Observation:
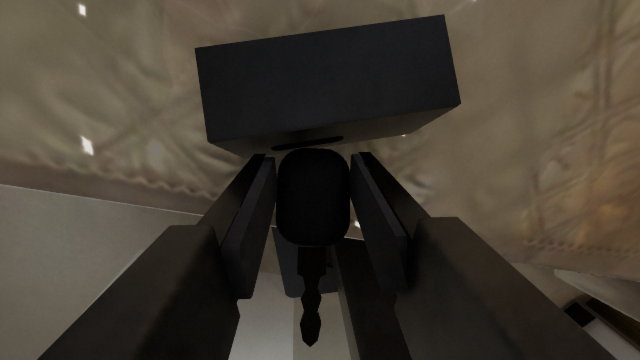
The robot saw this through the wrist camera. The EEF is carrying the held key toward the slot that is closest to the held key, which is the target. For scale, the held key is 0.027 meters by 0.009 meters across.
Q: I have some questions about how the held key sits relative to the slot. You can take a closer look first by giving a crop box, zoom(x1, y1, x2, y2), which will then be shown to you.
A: zoom(120, 10, 470, 360)
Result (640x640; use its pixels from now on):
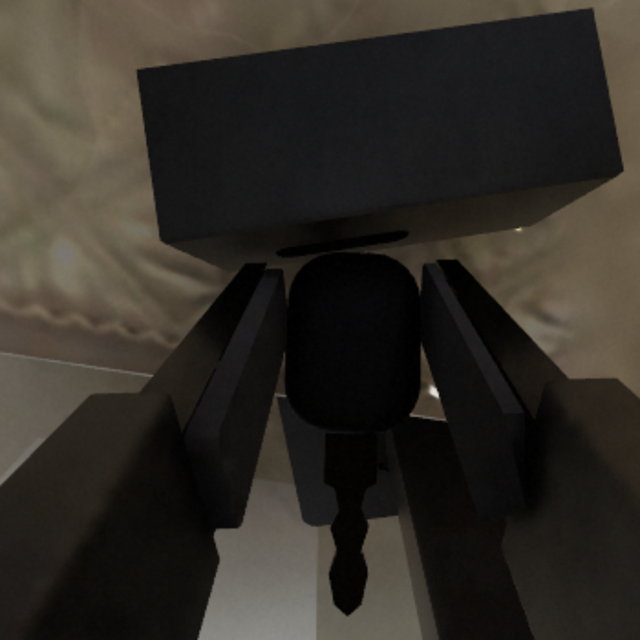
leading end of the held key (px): [355, 254]
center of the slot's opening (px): [343, 244]
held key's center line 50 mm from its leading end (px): [349, 508]
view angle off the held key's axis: 74°
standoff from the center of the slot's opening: 2.5 mm
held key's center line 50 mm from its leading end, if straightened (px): [394, 495]
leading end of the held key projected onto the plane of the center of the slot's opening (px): [354, 242]
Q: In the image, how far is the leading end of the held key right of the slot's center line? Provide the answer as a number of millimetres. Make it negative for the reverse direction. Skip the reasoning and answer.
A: 2.4
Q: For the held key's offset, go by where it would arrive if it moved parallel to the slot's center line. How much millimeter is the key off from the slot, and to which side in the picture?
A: 2.4 mm to the right
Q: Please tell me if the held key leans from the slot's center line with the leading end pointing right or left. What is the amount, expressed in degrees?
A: right, 10°
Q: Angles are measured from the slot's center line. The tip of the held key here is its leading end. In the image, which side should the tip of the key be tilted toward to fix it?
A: Left
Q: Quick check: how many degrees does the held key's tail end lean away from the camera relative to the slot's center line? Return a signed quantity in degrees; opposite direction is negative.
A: -6
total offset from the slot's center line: 2.4 mm
